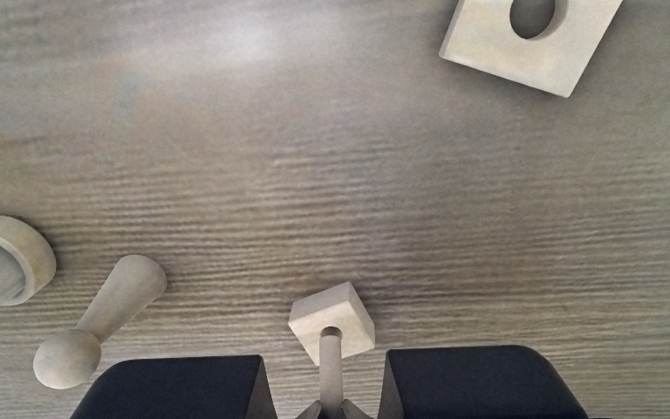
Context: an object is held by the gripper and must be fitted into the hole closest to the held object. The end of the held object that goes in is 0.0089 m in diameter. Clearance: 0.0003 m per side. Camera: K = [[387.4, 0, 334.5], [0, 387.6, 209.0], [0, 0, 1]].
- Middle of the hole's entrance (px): (331, 335)
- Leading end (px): (330, 338)
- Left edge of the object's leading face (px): (319, 338)
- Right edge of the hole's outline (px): (342, 336)
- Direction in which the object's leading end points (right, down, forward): [-0.03, -0.79, 0.62]
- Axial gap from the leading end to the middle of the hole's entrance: 12 mm
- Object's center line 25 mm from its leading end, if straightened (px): (324, 390)
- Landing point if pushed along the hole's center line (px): (332, 319)
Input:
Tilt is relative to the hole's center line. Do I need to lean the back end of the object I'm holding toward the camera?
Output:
Yes.
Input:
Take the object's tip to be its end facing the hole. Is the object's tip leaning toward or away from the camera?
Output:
It's leaning toward the camera.
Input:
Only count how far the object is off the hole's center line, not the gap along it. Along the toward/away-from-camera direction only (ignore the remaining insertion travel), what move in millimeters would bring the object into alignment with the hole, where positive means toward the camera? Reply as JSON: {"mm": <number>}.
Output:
{"mm": -9}
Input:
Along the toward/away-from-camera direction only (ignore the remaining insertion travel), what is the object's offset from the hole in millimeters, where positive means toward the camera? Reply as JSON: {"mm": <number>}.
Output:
{"mm": 9}
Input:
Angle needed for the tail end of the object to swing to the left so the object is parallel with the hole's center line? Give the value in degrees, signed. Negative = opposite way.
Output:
7
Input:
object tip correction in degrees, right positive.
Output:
7
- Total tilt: 27°
